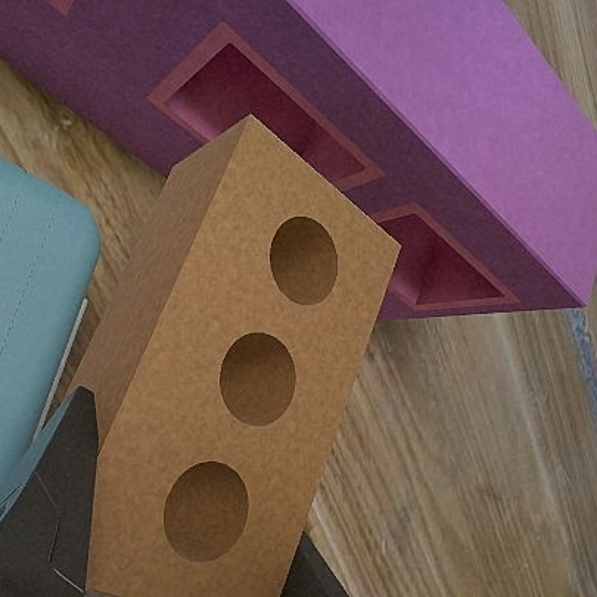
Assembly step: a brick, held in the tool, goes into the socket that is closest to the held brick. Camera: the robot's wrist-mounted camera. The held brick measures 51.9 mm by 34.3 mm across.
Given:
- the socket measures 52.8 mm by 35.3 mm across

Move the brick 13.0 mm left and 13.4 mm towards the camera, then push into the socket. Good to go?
Not yet. That move goes the wrong way. Shift the brick 13.0 mm left and 13.4 mm away from the camera. Then push it straight in.
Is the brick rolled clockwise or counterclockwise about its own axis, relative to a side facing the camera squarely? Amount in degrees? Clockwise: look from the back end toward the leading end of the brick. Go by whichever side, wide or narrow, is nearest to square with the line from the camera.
31° clockwise
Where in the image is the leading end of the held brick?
(284, 204)
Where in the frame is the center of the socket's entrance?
(262, 135)
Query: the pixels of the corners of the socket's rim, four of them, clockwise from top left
(162, 103), (229, 41), (367, 168), (285, 201)
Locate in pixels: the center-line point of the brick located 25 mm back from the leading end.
(249, 289)
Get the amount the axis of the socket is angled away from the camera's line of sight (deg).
54
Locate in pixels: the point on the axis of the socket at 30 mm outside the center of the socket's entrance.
(225, 221)
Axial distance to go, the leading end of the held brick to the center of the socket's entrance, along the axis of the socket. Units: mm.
26.3 mm
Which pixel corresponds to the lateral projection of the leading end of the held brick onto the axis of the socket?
(230, 210)
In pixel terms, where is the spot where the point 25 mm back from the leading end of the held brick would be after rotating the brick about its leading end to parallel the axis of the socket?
(250, 289)
